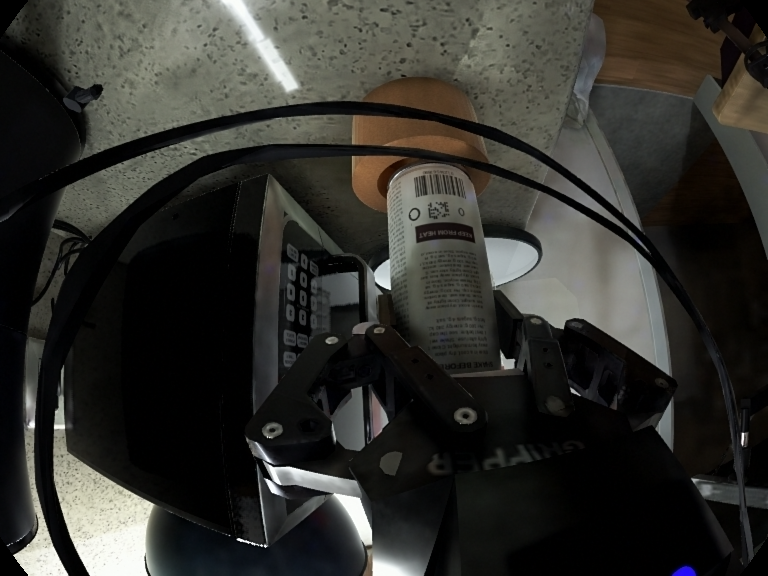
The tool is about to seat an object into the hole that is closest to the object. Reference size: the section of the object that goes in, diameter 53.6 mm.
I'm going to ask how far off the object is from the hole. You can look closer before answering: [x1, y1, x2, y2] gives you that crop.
[210, 70, 580, 440]
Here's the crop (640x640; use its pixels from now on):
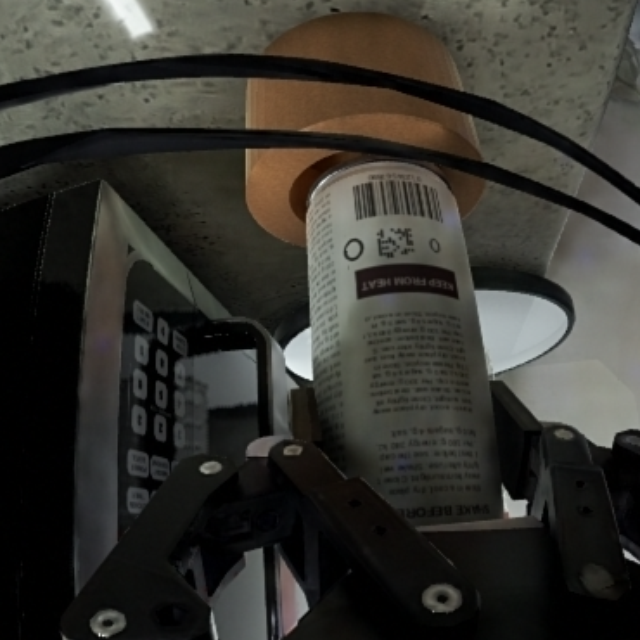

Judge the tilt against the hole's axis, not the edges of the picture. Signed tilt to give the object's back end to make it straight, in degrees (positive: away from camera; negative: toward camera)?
+4°

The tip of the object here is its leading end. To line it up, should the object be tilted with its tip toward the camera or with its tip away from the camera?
Tilt it 4° with its tip toward the camera.

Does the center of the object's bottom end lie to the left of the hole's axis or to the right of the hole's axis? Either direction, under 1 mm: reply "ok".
Right

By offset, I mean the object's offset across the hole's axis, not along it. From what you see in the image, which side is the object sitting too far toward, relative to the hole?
The right

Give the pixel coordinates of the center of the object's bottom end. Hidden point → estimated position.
(380, 200)

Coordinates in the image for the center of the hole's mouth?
(367, 196)

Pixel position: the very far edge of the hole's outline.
(373, 235)

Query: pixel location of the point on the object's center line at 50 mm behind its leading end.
(394, 326)

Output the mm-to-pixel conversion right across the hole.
2.8

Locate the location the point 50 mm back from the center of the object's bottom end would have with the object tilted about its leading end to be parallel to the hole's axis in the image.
(395, 330)

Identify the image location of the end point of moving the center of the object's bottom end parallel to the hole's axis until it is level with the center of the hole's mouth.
(379, 195)
